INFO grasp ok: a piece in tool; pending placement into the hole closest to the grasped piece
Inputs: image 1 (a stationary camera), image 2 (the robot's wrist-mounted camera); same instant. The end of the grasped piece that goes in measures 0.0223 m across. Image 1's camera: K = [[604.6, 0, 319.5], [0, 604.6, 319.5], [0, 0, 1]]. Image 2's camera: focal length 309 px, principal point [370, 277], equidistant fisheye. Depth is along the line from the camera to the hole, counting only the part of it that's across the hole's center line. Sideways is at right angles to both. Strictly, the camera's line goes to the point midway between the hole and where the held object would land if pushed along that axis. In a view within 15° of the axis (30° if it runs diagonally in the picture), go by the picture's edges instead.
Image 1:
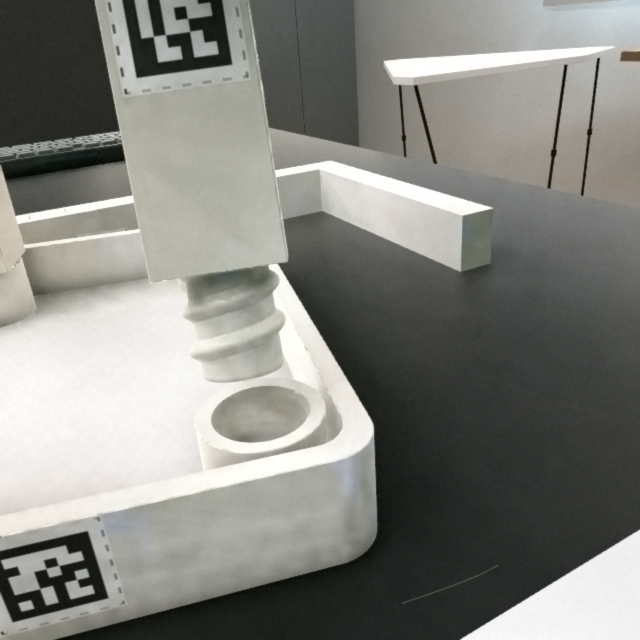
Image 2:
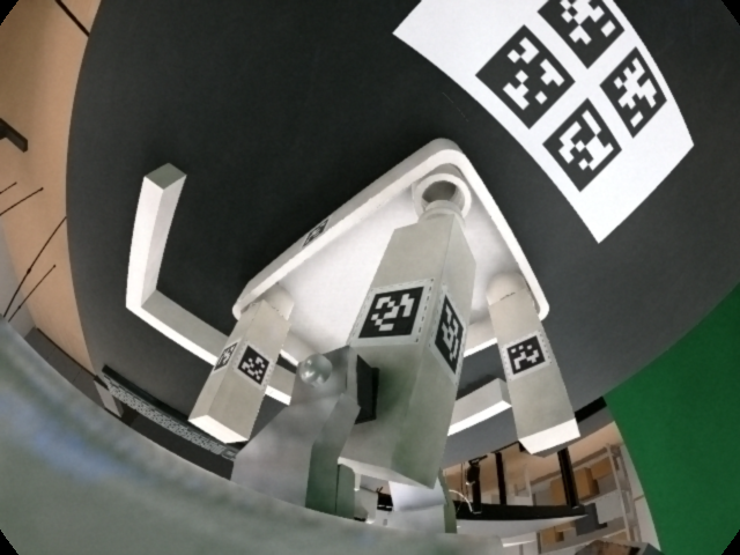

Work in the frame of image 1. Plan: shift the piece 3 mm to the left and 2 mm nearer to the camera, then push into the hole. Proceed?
No. That move goes the wrong way. Tilt the piece's rear end 16.8 degrees nearer to the camera, pivoting on its leading end. Shift the piece 3 mm to the right and 2 mm nearer to the camera. Then guide it straight in.
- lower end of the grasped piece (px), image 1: [244, 372]
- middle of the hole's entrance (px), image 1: [260, 412]
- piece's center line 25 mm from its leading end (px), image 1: [226, 271]
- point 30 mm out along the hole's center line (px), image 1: [245, 302]
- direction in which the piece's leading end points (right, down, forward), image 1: [0.15, 0.98, 0.16]
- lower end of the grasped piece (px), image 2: [443, 215]
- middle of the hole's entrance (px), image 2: [443, 201]
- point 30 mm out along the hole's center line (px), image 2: [450, 225]
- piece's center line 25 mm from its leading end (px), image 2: [436, 245]
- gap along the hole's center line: 11 mm
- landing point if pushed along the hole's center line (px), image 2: [441, 207]
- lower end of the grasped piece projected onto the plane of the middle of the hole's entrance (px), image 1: [249, 408]
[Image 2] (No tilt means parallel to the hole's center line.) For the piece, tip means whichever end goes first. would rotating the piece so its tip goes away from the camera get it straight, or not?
yes
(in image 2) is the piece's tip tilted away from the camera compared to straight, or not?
no
